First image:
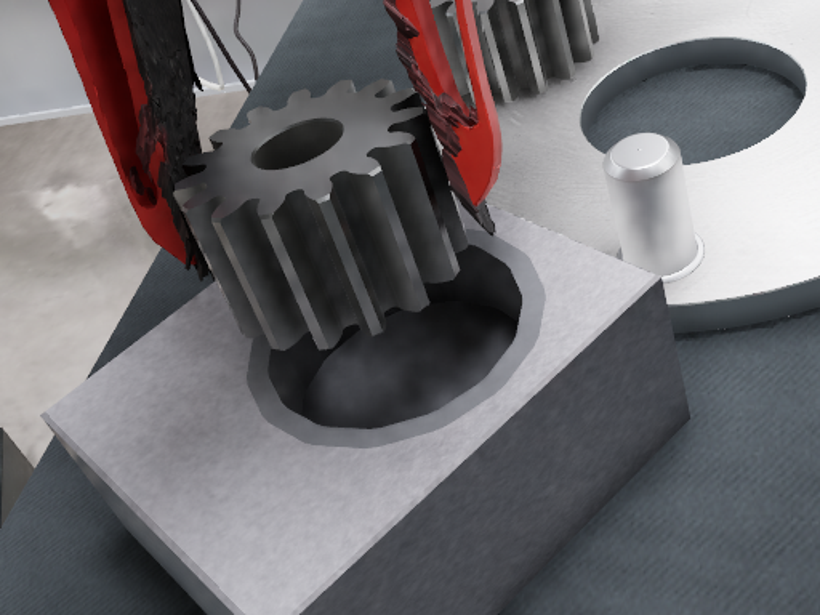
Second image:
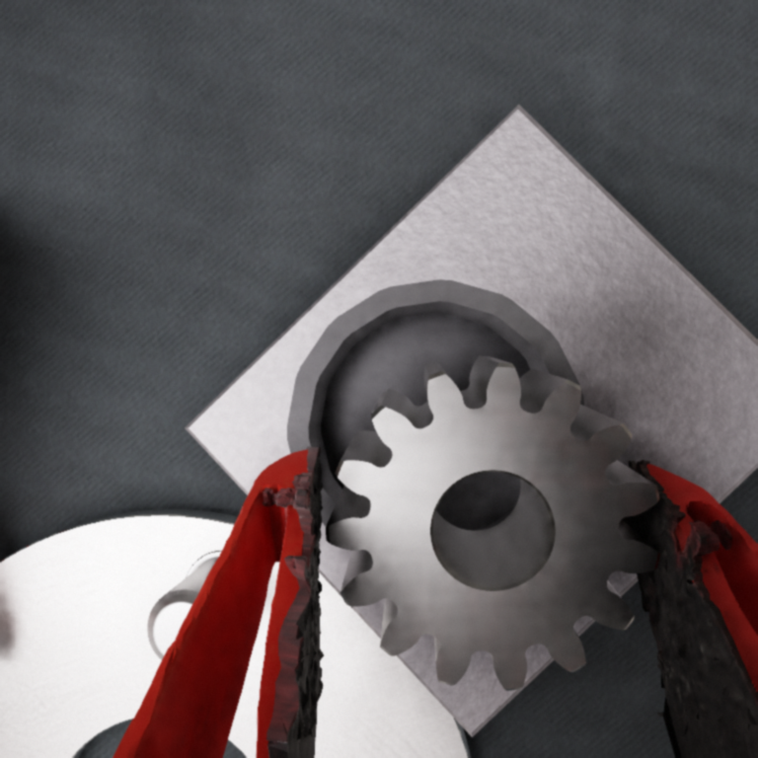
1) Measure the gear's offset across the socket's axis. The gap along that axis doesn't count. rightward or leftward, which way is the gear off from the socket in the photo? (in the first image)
leftward

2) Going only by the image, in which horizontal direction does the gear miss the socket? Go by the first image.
Leftward

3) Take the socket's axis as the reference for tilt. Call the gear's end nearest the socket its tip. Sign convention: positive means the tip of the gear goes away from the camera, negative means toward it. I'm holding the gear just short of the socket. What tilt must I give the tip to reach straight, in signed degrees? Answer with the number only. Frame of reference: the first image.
6

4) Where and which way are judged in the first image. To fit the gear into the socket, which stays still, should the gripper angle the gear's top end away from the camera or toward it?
Angle the top end 6 degrees toward the camera.

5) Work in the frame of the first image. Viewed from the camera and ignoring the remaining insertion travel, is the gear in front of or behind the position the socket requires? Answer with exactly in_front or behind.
behind

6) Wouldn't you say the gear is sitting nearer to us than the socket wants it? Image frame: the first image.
No

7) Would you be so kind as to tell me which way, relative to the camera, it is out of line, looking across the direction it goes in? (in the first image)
Away from the camera
